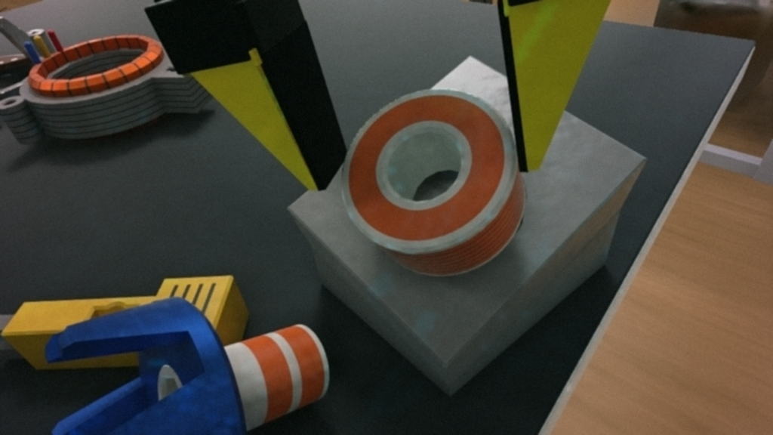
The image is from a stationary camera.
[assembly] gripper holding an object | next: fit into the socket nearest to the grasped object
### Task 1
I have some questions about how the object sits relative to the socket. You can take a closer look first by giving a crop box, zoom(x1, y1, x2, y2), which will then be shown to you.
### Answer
zoom(220, 80, 560, 420)
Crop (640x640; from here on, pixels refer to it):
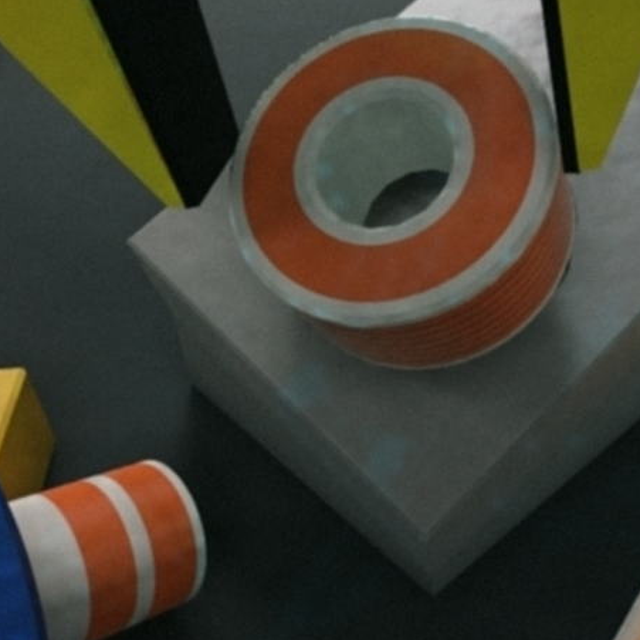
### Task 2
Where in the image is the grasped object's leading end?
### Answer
[424, 228]
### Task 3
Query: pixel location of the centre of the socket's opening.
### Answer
[426, 218]
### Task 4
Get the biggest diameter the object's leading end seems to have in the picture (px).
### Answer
294 px
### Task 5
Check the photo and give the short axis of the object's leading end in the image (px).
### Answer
260 px
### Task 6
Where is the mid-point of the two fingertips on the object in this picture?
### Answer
[386, 209]
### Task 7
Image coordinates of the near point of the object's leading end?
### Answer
[439, 369]
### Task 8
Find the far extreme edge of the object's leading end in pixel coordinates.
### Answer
[410, 104]
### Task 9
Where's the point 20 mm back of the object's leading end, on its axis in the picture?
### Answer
[388, 169]
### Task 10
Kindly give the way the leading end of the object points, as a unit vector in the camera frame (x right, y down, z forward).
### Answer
[0.35, 0.36, 0.87]
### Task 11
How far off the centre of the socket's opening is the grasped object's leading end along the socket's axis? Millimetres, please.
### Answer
8.9 mm
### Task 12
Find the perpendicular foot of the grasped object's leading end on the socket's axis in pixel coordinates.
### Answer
[423, 188]
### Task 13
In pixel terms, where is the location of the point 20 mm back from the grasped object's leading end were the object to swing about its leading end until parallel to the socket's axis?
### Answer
[417, 150]
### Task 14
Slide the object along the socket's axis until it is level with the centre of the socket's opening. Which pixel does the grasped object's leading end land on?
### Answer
[426, 256]
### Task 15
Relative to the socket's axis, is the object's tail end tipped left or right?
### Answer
Left
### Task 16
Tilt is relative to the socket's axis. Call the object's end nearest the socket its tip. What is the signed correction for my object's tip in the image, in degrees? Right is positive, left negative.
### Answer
-12°
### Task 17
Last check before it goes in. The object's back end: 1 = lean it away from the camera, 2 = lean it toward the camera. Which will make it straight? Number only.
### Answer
1
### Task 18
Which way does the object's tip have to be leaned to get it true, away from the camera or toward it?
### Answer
Toward
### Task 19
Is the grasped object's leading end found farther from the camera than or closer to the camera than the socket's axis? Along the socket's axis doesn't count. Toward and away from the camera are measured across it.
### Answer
Closer
